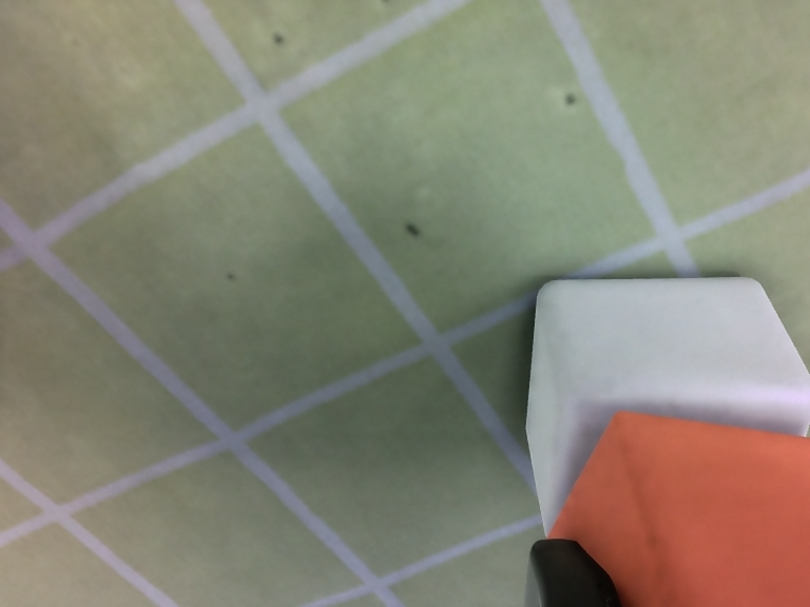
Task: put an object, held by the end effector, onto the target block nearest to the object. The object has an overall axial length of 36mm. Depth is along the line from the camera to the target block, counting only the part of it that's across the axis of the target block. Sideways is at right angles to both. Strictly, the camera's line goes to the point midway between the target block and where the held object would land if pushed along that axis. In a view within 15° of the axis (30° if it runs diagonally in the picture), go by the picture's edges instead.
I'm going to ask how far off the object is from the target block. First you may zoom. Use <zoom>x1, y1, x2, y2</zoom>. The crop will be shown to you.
<zoom>330, 127, 810, 607</zoom>
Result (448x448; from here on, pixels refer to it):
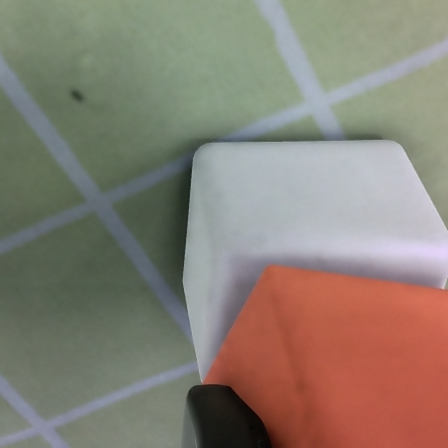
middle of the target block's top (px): (324, 331)
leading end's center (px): (336, 359)
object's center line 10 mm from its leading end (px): (355, 421)
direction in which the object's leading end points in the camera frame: [-0.03, -0.66, 0.75]
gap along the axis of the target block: 5.8 mm
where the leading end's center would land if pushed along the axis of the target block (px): (326, 329)
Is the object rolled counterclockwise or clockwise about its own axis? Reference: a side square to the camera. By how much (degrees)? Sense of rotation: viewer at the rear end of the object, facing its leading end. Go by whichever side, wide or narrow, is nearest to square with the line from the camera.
34 deg clockwise
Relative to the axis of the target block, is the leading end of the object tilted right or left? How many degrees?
1 deg right
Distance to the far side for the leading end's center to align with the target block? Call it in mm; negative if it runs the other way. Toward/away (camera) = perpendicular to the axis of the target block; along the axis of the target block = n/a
0.4
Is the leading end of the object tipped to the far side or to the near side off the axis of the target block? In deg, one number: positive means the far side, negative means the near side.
-5
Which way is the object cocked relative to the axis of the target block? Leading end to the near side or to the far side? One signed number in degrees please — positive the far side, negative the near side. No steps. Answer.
-5
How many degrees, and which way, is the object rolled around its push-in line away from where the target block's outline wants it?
14° clockwise.
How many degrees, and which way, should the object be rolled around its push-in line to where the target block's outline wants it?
14° counterclockwise.
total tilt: 5 deg
